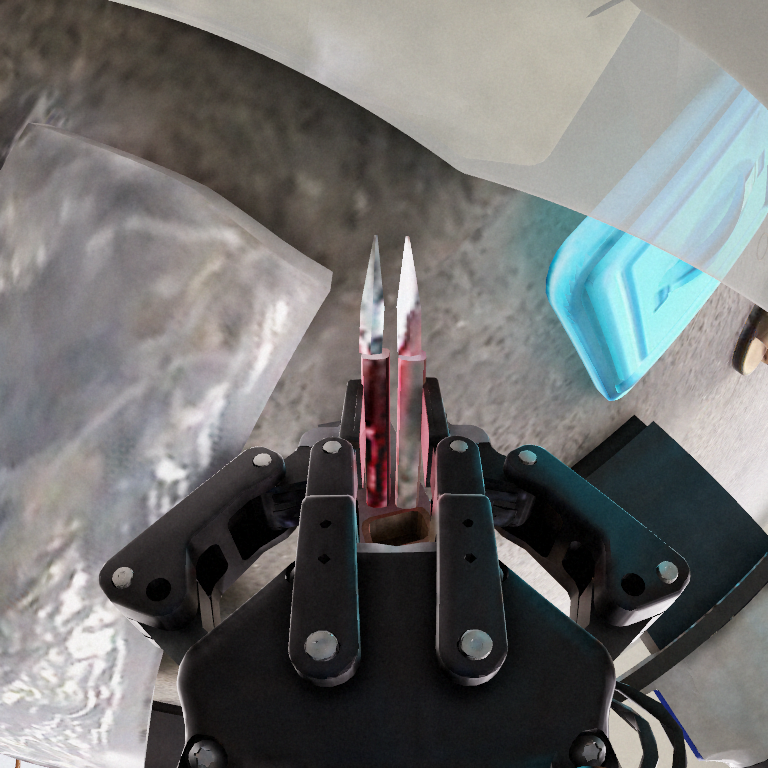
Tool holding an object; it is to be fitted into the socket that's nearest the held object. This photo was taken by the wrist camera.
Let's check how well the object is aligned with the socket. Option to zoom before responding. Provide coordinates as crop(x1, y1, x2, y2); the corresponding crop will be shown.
crop(200, 290, 550, 640)
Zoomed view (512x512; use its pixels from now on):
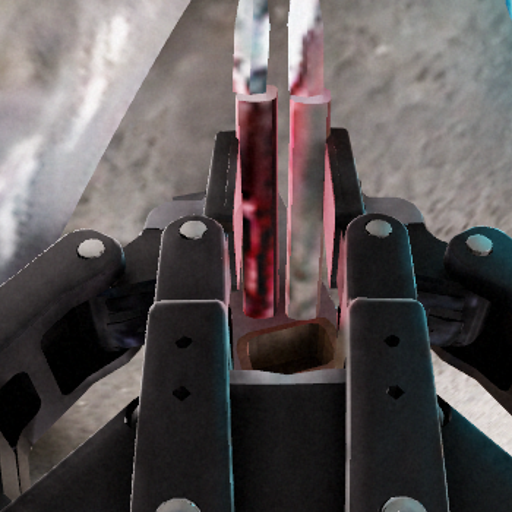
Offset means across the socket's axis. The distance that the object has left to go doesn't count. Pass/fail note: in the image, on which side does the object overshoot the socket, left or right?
Left
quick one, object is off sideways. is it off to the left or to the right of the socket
to the left
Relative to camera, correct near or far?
Near
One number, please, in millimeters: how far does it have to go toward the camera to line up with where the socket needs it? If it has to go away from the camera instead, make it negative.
+14 mm
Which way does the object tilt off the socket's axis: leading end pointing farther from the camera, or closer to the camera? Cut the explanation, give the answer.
closer
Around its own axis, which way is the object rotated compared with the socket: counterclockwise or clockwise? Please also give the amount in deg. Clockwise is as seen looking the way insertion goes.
18 deg clockwise
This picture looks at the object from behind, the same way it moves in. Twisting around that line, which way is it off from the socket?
Clockwise.
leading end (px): (281, 305)
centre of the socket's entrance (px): (290, 350)
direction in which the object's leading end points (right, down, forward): [0.00, 0.93, 0.37]
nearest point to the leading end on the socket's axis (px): (290, 343)
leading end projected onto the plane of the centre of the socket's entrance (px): (281, 311)
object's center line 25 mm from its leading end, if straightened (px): (282, 243)
